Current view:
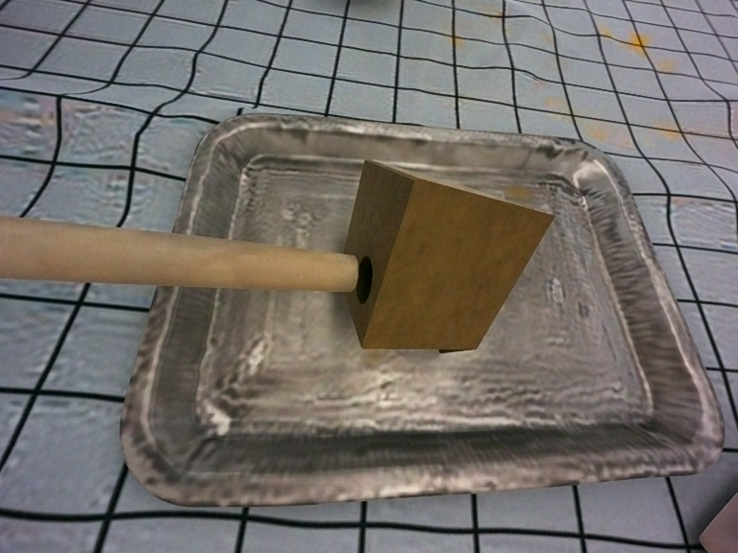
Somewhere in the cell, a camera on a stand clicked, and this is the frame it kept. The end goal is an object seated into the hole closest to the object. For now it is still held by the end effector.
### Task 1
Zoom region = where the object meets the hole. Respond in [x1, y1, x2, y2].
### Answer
[240, 200, 420, 380]
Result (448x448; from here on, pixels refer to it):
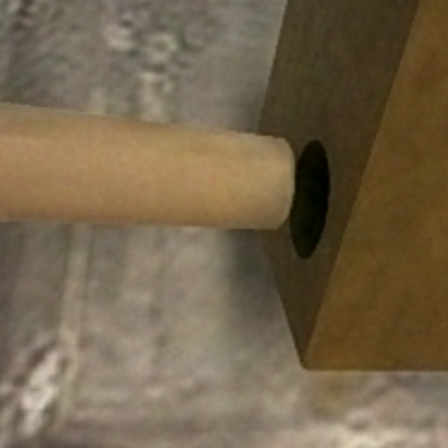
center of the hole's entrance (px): (307, 199)
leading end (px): (286, 184)
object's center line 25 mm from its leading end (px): (78, 167)
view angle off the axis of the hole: 71 deg
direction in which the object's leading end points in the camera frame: [0.96, 0.08, 0.27]
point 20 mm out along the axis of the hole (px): (147, 182)
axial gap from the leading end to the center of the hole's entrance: 3 mm
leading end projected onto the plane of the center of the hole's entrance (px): (307, 187)
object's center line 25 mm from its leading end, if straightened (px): (77, 161)
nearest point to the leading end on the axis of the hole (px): (286, 197)
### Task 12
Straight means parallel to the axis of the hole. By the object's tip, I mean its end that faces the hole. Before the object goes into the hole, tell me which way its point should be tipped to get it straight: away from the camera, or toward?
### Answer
Away
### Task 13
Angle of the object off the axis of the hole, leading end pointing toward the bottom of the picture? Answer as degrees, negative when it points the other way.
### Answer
-1
